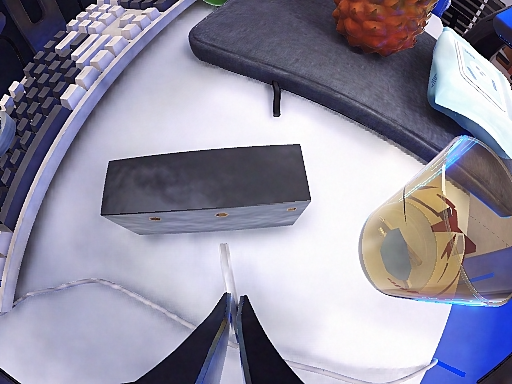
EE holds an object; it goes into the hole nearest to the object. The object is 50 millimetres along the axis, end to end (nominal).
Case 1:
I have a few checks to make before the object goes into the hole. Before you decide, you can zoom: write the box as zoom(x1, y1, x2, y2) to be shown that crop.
zoom(150, 200, 270, 320)
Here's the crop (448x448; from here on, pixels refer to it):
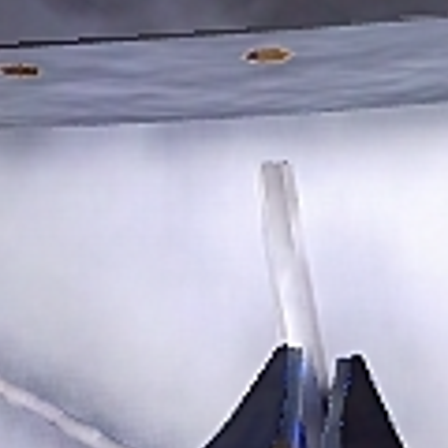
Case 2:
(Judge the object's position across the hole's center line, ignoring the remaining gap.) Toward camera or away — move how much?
6 mm toward the camera.
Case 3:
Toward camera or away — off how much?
6 mm away from the camera.
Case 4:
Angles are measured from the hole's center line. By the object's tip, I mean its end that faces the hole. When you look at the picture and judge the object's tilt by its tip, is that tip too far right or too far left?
The tip is too far left.
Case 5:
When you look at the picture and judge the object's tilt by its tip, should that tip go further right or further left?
The tip should go further right.
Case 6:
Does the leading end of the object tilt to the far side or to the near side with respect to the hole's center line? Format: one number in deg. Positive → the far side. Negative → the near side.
+9.7
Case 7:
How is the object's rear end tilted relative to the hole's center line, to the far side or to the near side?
Near side
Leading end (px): (272, 167)
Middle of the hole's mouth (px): (267, 55)
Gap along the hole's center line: 14 mm
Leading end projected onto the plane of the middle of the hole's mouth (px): (267, 68)
